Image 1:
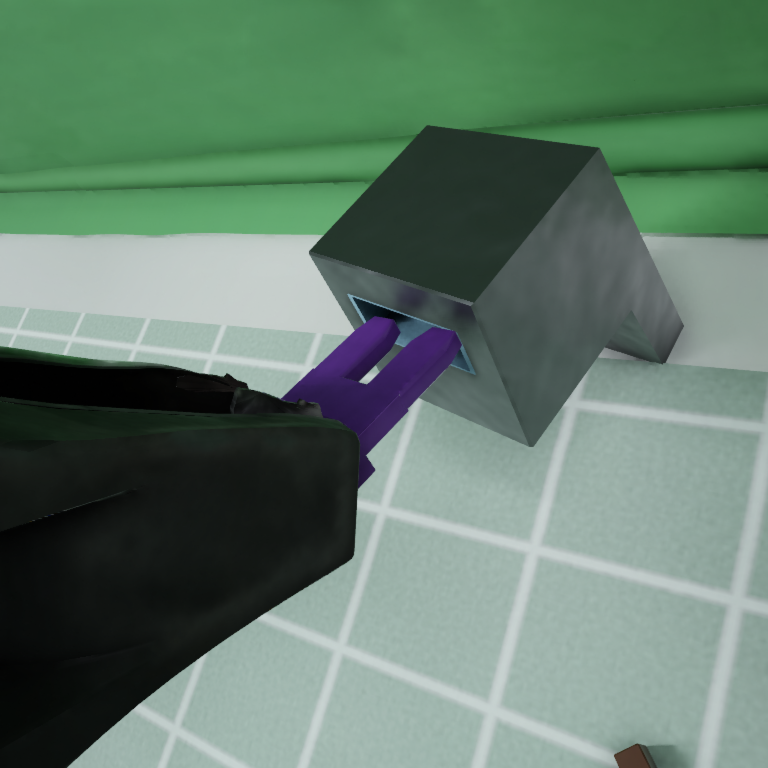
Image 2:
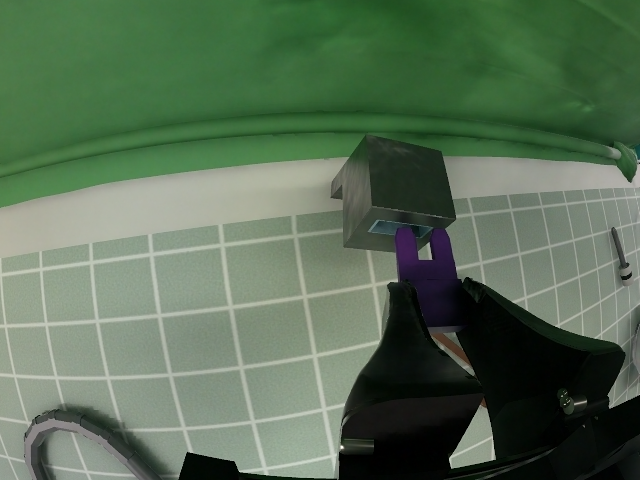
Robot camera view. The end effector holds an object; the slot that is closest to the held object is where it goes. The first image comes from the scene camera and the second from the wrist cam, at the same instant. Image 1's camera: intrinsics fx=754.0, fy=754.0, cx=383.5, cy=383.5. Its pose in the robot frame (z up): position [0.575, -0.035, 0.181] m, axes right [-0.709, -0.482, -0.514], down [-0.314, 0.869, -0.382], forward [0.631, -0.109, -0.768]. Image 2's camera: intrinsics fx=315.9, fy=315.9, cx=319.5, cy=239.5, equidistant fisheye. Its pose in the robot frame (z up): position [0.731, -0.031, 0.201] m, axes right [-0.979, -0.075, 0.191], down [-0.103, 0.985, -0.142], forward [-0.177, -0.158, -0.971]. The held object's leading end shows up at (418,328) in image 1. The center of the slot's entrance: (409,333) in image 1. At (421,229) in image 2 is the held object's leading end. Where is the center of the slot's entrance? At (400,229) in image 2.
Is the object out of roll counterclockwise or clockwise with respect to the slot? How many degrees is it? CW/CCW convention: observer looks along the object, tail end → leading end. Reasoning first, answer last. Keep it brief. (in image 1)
Across its leading end, its midline runs from (413,320) to (422,336)
Matched to the slot, that would run from (415,320) to (420,336)
So it's rolled about 12° counterclockwise
=> Counterclockwise, 12°

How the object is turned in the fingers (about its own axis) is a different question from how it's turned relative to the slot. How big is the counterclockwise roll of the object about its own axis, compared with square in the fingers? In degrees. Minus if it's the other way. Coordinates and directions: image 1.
+2

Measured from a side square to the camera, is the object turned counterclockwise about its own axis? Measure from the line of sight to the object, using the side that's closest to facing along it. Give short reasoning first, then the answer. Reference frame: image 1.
Across its leading end, its midline runs from (413,320) to (422,336)
Square to the camera, that would run from (410,320) to (425,336)
So it's rolled about 33° clockwise
=> No

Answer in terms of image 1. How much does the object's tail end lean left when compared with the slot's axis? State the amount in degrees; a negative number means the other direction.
+5

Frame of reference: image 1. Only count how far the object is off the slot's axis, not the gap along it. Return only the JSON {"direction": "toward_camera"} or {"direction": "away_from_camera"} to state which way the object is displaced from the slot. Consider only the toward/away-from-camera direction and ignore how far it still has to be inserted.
{"direction": "toward_camera"}

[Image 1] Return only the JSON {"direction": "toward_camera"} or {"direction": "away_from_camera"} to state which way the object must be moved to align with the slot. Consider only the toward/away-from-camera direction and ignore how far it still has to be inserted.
{"direction": "away_from_camera"}

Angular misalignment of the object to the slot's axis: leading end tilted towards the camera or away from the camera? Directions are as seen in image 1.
Away

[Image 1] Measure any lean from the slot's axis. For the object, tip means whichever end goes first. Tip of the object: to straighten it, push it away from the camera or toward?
Toward
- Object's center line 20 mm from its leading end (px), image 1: (344,401)
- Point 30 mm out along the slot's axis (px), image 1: (313,448)
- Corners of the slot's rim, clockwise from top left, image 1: (351,296), (452,332), (470,371), (373,333)
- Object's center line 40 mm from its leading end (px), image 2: (432,313)
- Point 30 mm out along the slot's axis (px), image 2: (406,291)
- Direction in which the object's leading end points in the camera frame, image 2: [0.03, -0.86, 0.51]
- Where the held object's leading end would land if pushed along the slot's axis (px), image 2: (420,225)
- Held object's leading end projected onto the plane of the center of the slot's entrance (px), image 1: (425,319)

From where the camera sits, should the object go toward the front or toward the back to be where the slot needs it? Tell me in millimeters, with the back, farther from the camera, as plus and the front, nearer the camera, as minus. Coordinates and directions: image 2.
+2.3 mm

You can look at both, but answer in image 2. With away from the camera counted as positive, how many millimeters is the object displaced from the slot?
-2.3 mm
